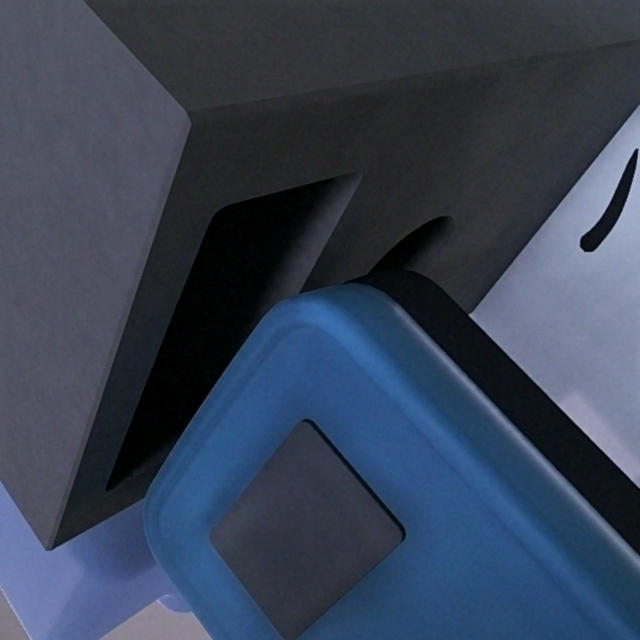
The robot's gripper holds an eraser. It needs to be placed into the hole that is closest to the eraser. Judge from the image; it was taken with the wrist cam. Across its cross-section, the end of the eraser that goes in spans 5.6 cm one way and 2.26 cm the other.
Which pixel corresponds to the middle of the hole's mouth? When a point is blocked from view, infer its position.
(220, 349)
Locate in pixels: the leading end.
(249, 384)
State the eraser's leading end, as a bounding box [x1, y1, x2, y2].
[132, 260, 374, 501]
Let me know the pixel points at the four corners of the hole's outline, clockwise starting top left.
(214, 208), (368, 166), (224, 429), (102, 494)
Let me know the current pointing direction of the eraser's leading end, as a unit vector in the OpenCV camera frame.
[-0.64, -0.71, 0.28]
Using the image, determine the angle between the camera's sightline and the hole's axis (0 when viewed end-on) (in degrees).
69
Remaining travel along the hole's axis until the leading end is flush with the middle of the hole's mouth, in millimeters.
2.6 mm
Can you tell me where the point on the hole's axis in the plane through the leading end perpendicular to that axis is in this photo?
(232, 363)
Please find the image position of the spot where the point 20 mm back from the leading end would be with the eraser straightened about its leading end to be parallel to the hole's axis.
(339, 493)
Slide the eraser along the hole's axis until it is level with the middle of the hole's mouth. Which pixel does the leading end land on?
(238, 371)
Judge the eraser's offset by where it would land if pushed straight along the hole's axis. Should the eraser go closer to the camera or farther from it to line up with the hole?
Closer
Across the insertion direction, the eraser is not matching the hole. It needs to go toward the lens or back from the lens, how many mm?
Toward the lens, 11.7 mm.
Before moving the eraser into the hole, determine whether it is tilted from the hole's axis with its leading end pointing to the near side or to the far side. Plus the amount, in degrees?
1° to the near side
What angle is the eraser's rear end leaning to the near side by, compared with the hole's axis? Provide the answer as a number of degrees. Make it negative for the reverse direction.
-1
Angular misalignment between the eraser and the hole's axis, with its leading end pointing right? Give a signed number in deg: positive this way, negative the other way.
0
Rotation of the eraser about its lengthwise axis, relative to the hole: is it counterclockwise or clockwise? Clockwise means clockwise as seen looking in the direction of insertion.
clockwise
